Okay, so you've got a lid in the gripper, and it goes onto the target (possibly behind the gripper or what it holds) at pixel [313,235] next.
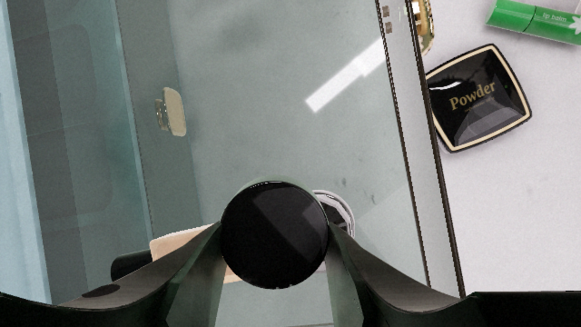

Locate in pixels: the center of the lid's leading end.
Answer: (275, 224)
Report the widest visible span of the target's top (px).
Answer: 79 px
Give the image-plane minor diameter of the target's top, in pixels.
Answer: 74 px
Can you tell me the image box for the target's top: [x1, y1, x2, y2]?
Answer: [276, 197, 351, 273]
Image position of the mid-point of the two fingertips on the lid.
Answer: (274, 216)
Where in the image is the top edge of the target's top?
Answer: (313, 197)
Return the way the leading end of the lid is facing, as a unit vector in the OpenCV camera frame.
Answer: [-0.01, -0.10, 1.00]
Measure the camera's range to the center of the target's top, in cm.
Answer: 17.3 cm
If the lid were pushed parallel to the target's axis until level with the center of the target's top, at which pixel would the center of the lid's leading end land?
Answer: (284, 216)
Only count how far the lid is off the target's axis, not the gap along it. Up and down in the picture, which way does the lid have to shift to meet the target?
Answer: Down
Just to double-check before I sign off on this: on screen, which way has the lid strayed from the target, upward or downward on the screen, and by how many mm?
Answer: Upward, 9.3 mm
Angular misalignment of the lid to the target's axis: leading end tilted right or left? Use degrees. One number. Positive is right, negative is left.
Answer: -11
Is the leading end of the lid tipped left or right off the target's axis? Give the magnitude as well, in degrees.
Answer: Left, 11°
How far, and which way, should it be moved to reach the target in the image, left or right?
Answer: 14.9 mm right
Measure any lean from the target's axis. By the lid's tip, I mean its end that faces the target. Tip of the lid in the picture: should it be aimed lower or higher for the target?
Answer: lower
